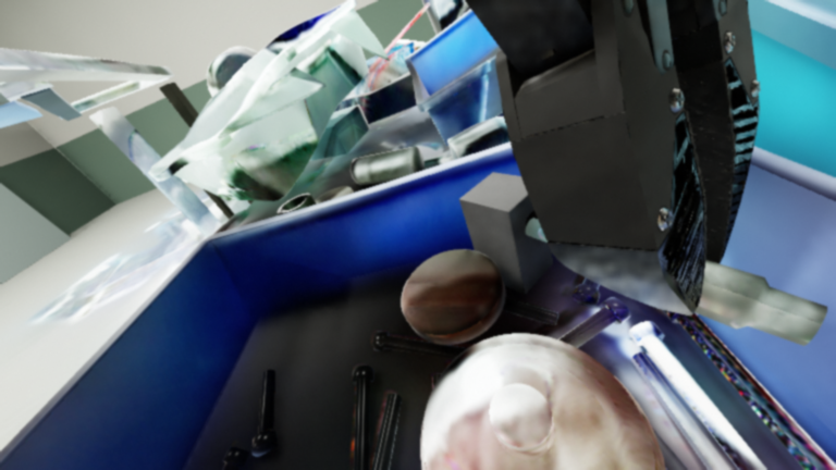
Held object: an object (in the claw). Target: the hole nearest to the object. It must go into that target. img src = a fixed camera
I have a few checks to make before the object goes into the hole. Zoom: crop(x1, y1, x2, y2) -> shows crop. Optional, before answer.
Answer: crop(480, 180, 590, 290)
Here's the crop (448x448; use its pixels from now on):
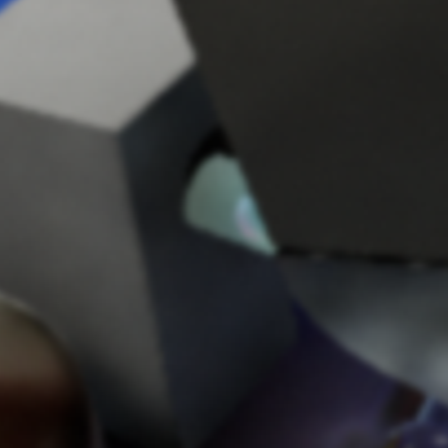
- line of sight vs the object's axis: 64°
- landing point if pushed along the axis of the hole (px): (186, 185)

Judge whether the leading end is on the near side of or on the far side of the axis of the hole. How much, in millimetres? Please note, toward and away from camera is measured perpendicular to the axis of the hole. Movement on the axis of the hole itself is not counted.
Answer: 6 mm to the near side

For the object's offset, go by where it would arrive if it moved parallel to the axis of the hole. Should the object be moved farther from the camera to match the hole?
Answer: Yes
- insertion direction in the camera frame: [-0.61, -0.27, 0.74]
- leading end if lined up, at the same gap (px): (236, 178)

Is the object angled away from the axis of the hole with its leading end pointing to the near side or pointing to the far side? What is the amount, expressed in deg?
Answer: 3° to the near side
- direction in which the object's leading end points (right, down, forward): [-0.63, -0.33, 0.70]
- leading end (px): (206, 190)
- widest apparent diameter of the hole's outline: 107 px
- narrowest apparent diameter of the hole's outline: 55 px
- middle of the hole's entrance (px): (216, 173)
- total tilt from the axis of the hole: 5°
